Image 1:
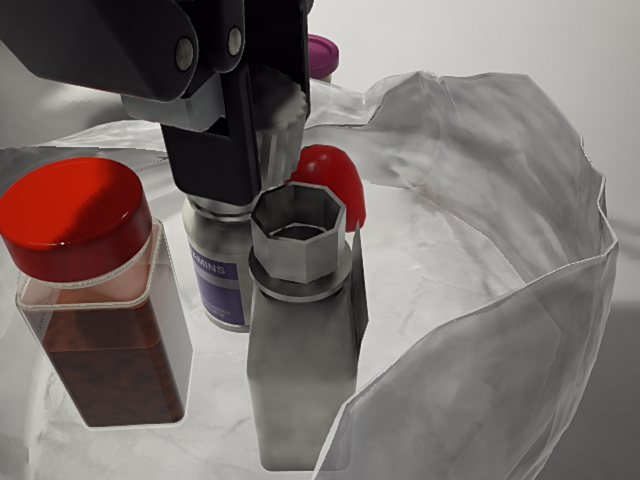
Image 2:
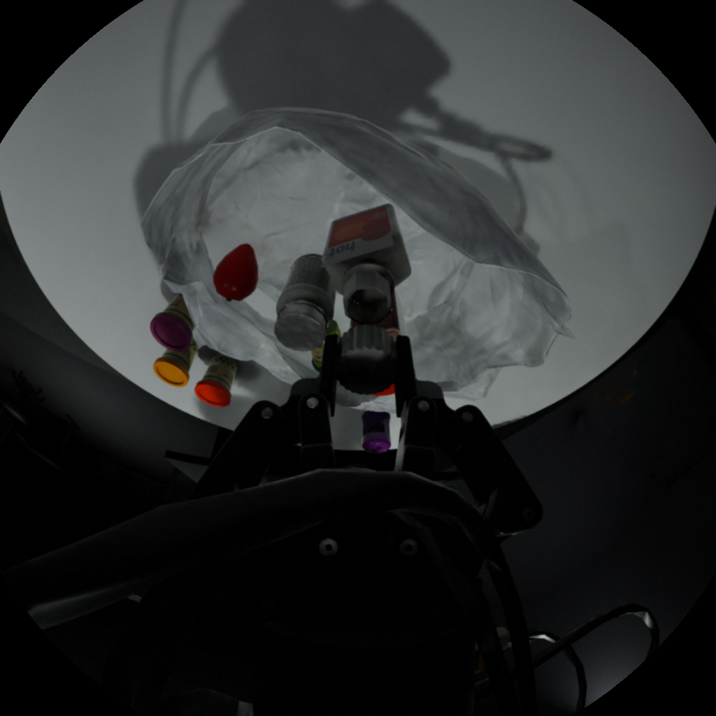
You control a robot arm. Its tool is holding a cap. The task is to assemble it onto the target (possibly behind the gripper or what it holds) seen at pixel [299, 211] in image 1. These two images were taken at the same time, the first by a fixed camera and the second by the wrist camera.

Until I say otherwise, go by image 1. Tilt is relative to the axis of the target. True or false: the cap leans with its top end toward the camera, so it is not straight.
True
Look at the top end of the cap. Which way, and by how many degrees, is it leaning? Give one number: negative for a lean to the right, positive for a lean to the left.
-9°
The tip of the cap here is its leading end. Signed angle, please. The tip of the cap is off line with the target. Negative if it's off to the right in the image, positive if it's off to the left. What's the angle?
9°
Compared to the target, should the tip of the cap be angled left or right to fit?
Right.
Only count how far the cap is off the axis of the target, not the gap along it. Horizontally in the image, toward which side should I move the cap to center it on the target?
The right.
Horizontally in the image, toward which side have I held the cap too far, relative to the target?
The left.
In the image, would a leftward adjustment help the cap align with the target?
No
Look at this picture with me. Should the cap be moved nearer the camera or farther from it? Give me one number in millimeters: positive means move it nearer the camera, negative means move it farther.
+7.3 mm
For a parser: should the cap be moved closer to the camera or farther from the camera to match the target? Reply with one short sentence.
It should be moved closer to the camera.
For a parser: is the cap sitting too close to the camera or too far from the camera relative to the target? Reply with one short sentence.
It is too far from the camera.
